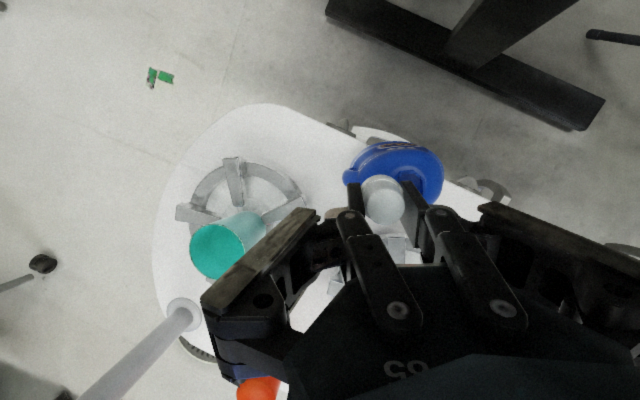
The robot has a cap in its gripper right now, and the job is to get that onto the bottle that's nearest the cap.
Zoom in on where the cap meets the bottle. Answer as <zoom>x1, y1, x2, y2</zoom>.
<zoom>300, 100, 470, 270</zoom>
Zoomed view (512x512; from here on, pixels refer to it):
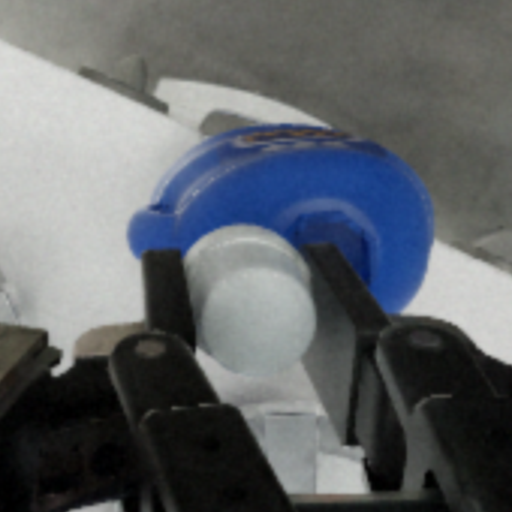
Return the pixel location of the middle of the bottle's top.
(328,262)
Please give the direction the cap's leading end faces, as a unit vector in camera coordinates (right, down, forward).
[0.06, -0.26, 0.96]
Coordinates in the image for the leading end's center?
(239,288)
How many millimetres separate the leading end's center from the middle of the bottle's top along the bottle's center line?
Unclear from nearly end-on: probably 0 to 19 mm. A side view would settle it.
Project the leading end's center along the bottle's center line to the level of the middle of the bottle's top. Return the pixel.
(237,280)
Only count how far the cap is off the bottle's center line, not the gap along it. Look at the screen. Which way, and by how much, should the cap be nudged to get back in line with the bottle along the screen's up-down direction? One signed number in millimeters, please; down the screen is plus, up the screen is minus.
-4.0 mm
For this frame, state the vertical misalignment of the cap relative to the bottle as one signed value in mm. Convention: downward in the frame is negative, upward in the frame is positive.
-4.0 mm
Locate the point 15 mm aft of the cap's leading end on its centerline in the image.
(250,310)
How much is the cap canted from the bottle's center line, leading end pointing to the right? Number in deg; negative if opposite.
-5
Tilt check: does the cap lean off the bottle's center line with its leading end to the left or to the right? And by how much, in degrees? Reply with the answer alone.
5° left
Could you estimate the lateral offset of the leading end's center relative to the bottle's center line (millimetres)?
18.0
